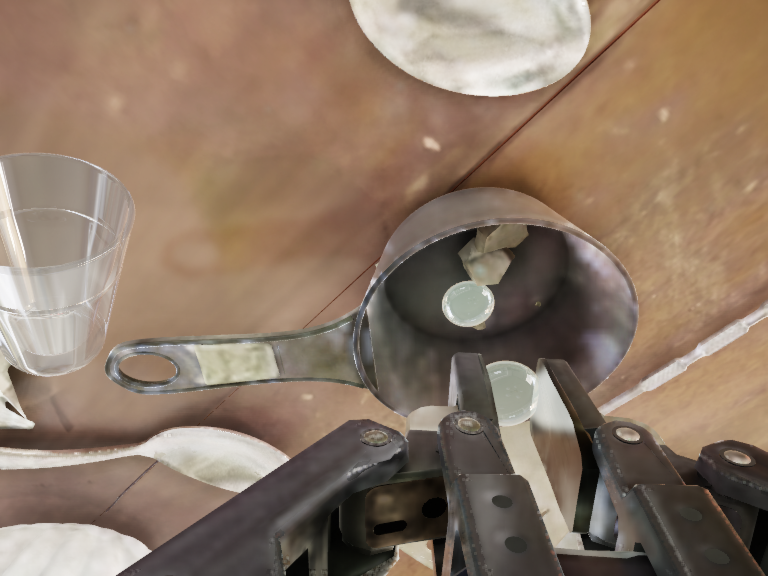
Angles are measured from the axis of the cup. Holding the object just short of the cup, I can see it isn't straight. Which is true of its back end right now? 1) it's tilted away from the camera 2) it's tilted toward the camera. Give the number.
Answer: 2
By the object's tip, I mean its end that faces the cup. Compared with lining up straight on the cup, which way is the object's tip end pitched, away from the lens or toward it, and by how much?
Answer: Away from the lens, 10°
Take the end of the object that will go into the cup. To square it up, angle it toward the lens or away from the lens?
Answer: Toward the lens
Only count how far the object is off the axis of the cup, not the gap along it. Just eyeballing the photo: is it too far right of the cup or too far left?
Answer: It's too far left.
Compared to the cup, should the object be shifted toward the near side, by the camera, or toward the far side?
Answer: Toward the far side, 10.3 mm.
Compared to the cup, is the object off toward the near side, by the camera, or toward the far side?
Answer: Toward the near side, 10.3 mm.
